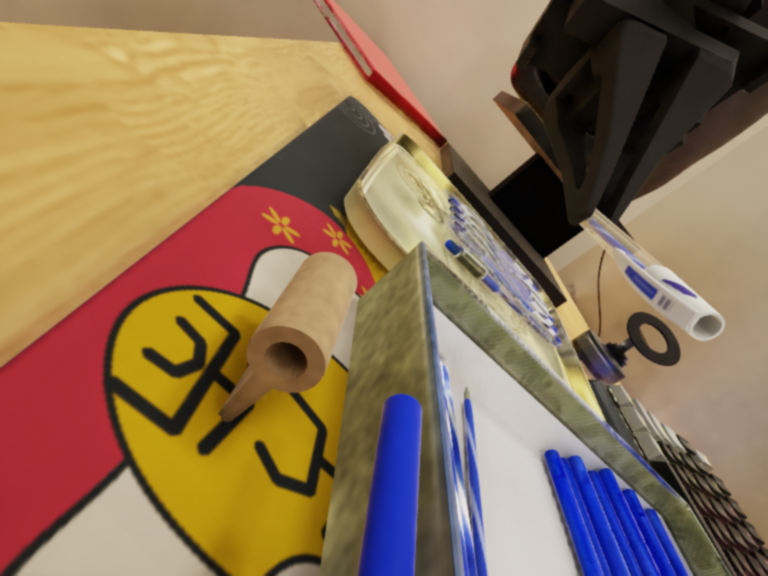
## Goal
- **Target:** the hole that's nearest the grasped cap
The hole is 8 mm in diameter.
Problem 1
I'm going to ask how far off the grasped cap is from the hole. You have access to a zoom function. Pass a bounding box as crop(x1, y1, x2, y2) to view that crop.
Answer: crop(160, 126, 610, 576)
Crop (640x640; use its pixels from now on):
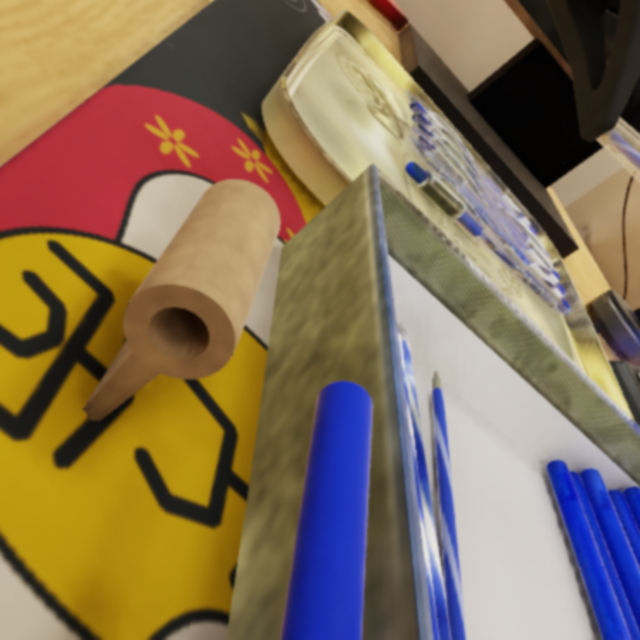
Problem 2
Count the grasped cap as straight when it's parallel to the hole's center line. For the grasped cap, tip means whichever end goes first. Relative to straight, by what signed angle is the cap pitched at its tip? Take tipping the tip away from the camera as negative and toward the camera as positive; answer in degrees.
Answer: +3°
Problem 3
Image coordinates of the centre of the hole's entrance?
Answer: (178, 333)
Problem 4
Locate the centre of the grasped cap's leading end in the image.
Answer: (344, 400)
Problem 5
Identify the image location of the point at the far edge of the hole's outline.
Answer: (173, 357)
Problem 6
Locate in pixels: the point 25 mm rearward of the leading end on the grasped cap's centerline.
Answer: (323, 615)
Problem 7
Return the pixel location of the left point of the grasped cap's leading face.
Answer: (317, 392)
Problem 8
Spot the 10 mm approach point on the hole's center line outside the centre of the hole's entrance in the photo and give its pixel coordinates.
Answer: (152, 384)
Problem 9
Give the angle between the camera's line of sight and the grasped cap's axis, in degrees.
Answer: 44 degrees
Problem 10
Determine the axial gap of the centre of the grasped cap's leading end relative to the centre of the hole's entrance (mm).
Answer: 7.3 mm
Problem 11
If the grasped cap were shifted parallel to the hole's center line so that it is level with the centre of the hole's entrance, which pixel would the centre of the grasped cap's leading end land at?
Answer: (348, 361)
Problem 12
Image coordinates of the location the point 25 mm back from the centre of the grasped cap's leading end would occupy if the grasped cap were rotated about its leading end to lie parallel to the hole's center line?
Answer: (322, 606)
